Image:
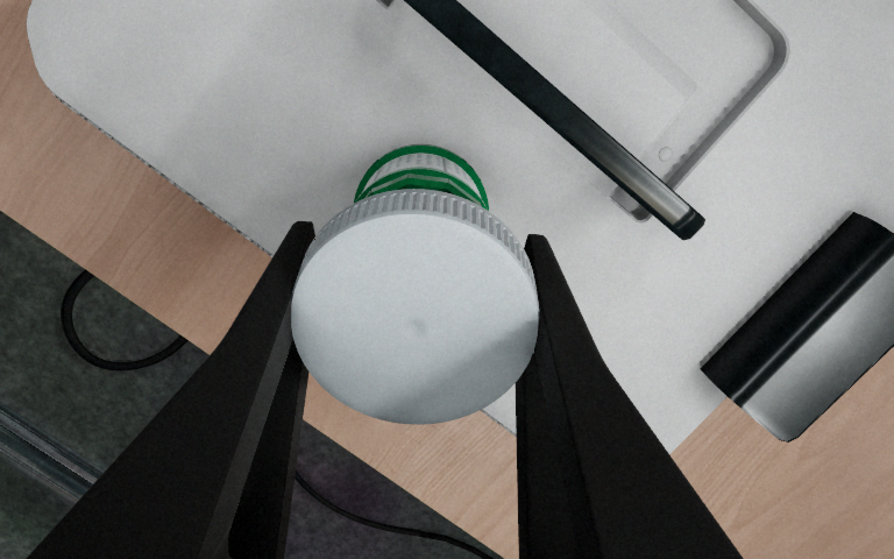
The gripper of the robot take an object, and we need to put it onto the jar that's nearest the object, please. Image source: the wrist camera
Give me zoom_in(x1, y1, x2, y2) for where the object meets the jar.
zoom_in(200, 99, 660, 559)
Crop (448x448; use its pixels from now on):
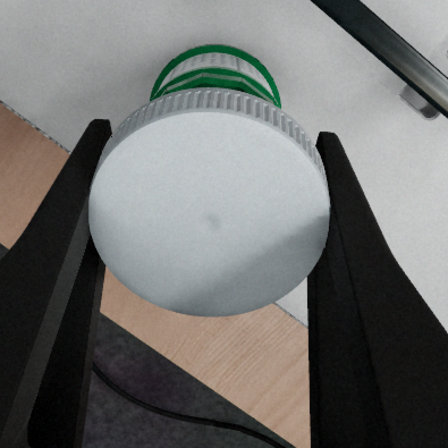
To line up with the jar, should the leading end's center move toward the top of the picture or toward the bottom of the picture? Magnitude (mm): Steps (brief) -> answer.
Leading end at [211, 195], jar at [213, 152]
Gap along the axis ≈ 38.4 mm
Pushed straight on, it lands at [214, 143]
Its miss has a component of 9.5 px toward the top of the picture
Scale that way ≈ 4.2 px/mm
Offset = 9.5 / 4.2 = 2.3 mm
Final answer: 2.3 mm down
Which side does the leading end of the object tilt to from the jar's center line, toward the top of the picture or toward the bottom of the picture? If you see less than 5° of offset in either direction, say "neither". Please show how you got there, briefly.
Leading end at [211, 195]
10 mm back along its center line: [208, 226]
If it were straight, that would be at [210, 215]
The difference has a component of 11.6 px toward the bottom of the picture
At about 5.71 px/mm, that's 11.6 / 5.71 = 2.0 mm
Its back end leans asin(2.0 / 10) = 12° that way, so its leading end points toward the top of the picture
Final answer: Up
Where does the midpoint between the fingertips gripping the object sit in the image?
[214, 141]
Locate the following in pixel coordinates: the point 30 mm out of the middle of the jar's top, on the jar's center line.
[211, 193]
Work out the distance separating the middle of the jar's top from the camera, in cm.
16.2 cm
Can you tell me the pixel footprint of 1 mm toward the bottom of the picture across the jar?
4.2
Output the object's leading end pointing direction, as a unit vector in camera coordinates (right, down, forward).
[0.01, -0.48, 0.88]
